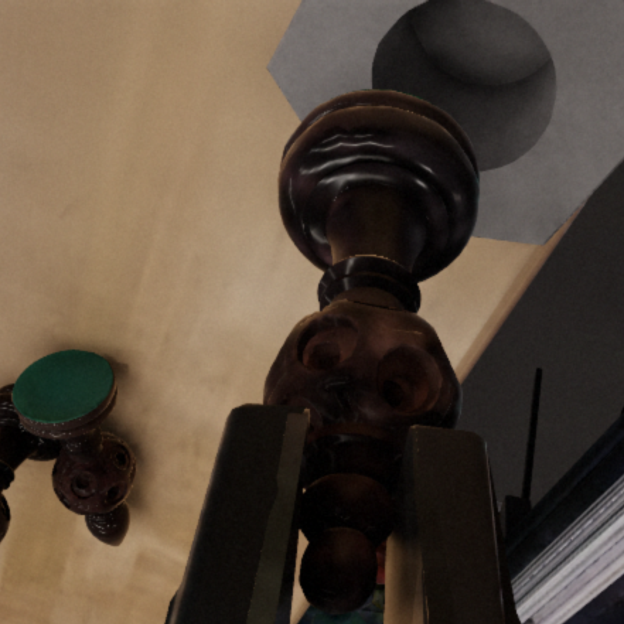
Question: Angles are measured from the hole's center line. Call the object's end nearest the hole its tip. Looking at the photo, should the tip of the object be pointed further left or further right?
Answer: It should be pointed further right.

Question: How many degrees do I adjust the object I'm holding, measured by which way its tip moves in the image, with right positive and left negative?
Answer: 9°

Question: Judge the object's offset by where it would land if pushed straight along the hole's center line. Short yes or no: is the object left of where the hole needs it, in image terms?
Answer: Yes

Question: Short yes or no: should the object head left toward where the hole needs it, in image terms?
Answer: No

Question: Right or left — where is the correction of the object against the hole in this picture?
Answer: Right
